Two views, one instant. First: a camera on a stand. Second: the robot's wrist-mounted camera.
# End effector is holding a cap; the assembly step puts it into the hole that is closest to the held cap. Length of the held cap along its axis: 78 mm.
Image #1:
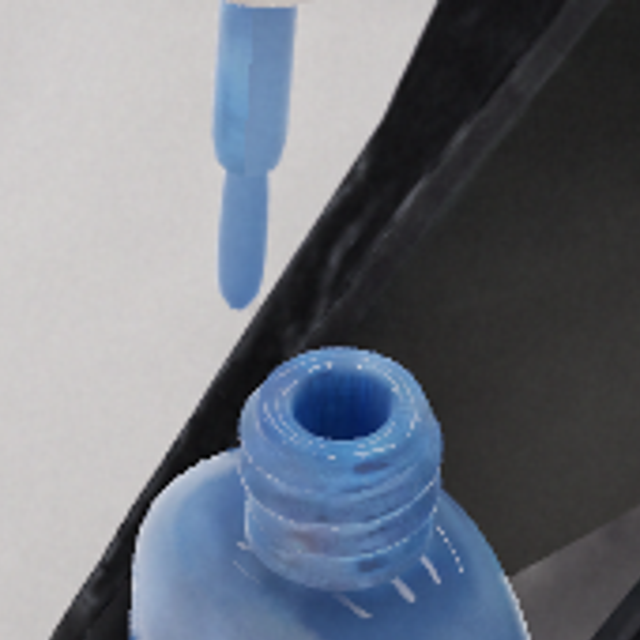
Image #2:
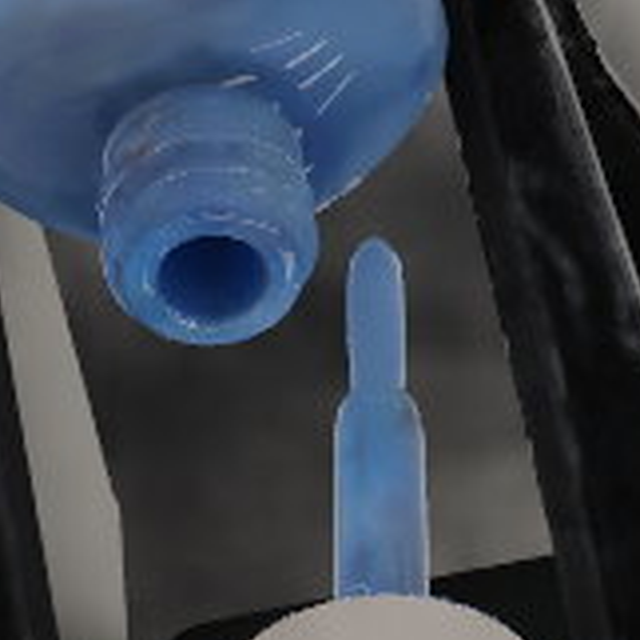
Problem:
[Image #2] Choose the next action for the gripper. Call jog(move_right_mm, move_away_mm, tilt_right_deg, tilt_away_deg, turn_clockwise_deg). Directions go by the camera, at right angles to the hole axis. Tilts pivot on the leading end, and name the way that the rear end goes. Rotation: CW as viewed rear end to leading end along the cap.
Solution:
jog(-9.5, 2.4, 5, 0, 0)
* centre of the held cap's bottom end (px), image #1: (237, 302)
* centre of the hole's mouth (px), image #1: (341, 403)
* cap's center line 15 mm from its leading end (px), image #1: (249, 135)
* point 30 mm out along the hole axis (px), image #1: (348, 36)
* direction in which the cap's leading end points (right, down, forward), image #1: [-0.07, 0.65, 0.76]
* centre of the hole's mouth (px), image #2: (212, 278)
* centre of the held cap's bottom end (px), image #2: (374, 247)
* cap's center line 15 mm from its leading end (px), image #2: (378, 432)
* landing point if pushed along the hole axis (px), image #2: (371, 225)
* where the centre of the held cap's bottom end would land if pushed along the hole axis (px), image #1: (237, 325)
